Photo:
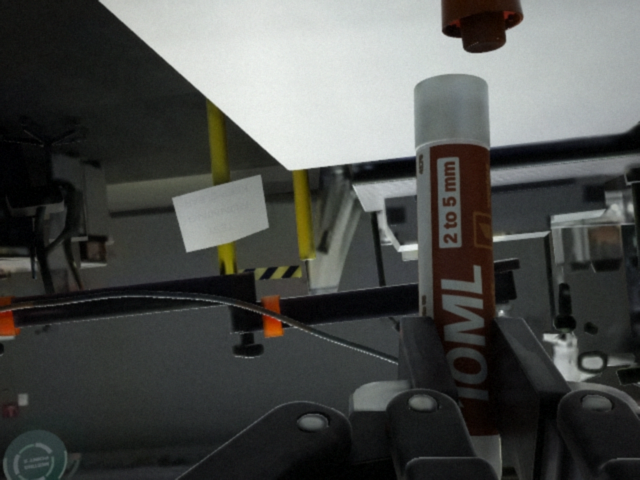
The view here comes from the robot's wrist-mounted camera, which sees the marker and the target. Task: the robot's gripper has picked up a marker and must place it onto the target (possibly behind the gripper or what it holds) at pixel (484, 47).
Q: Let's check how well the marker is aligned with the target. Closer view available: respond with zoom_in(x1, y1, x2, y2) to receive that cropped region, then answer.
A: zoom_in(340, 0, 570, 230)
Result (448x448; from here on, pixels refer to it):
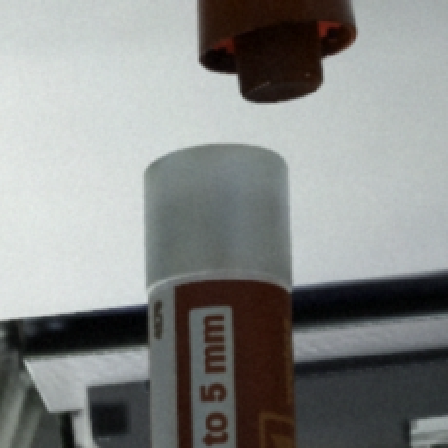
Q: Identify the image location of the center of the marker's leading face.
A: (215, 170)
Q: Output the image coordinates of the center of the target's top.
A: (282, 92)
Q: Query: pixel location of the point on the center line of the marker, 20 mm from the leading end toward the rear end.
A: (219, 325)
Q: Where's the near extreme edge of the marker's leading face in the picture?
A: (211, 142)
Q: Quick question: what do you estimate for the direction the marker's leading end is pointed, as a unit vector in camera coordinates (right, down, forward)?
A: [0.01, -0.98, 0.18]
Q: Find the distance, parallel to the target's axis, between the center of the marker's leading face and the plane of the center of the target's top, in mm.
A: 7 mm
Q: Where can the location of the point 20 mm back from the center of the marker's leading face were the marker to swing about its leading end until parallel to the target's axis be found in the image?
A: (232, 329)
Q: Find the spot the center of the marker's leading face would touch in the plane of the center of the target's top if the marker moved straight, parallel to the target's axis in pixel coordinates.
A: (208, 112)
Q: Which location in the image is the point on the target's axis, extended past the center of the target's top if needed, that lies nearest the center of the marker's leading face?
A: (288, 152)
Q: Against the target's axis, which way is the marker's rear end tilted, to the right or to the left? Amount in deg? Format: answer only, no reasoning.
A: left, 4°
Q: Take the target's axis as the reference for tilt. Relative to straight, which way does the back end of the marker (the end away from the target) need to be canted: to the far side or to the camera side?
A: Far side
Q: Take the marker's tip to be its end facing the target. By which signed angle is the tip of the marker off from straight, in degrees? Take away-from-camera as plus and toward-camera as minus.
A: +9°
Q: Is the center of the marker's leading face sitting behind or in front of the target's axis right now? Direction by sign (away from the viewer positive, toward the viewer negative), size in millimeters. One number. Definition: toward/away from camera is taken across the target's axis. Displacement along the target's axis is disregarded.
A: 4
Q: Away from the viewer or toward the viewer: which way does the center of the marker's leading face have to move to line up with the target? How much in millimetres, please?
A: toward, 4 mm
